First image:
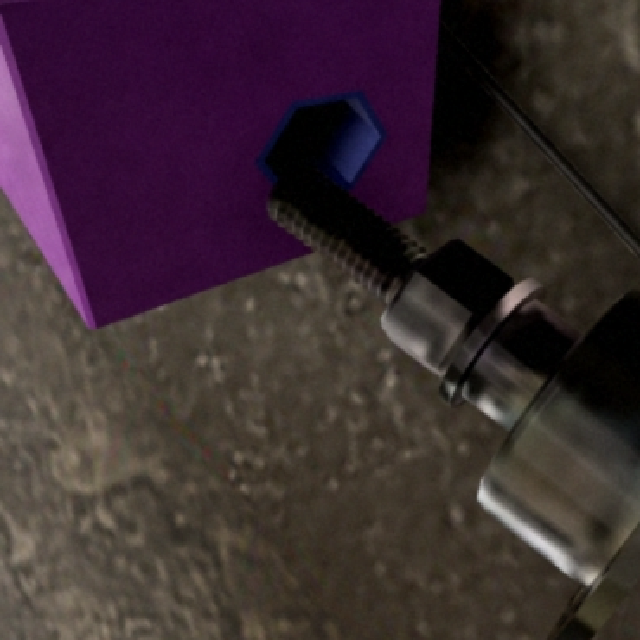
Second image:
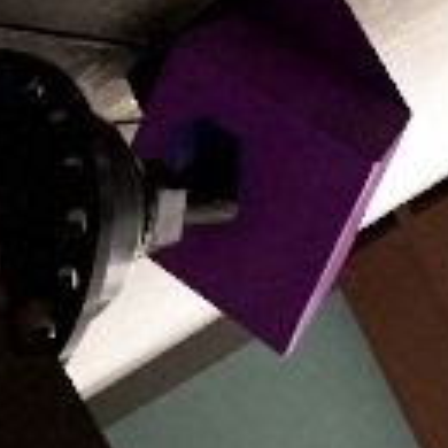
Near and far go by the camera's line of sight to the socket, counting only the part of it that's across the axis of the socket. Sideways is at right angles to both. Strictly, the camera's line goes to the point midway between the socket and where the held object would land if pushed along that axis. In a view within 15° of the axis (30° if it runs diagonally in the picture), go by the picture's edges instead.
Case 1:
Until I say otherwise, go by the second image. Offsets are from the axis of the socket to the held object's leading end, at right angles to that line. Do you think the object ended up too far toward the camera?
Yes
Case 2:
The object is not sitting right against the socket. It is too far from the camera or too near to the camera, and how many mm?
Too near to the camera, by 1.7 mm.
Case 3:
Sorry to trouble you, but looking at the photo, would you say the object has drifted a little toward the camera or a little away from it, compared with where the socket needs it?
toward
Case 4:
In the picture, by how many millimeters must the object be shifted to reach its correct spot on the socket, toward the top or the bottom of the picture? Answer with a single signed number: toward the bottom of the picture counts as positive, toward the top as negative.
-7.9 mm
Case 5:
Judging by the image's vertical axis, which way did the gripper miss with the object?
Down
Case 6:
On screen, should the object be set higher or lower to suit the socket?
higher
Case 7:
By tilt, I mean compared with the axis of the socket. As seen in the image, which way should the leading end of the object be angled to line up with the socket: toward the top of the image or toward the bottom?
top
